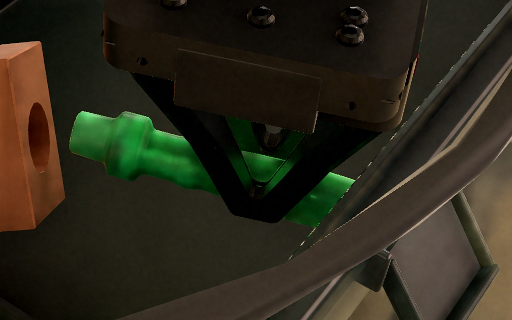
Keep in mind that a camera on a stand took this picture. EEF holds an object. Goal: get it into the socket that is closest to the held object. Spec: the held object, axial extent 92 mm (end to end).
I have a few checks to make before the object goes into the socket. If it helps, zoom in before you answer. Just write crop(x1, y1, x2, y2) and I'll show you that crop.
crop(0, 20, 220, 240)
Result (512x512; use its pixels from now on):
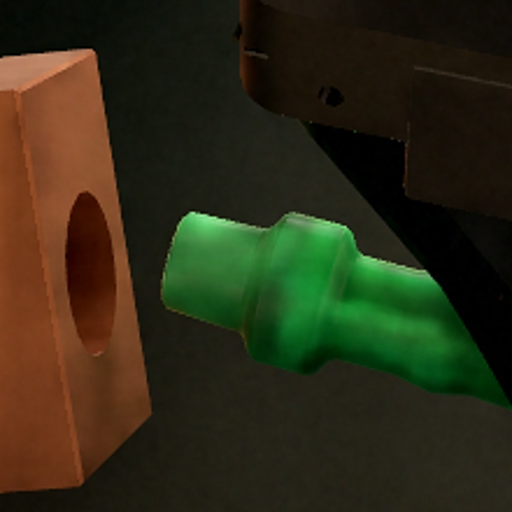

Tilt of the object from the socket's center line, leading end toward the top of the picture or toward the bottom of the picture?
Up

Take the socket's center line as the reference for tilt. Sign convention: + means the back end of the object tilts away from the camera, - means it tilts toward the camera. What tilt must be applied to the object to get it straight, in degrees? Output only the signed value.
-7.0

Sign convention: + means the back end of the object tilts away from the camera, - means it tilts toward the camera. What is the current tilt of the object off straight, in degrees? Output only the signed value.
+7.0
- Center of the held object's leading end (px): [173, 259]
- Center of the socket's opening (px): [91, 273]
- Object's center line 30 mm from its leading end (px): [407, 321]
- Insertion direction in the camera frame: [-0.98, 0.08, 0.16]
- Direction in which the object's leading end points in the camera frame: [-0.97, -0.26, 0.02]
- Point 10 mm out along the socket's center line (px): [168, 267]
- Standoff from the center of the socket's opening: 10.8 mm
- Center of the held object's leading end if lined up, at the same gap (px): [174, 266]
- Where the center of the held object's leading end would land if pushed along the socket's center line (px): [90, 266]
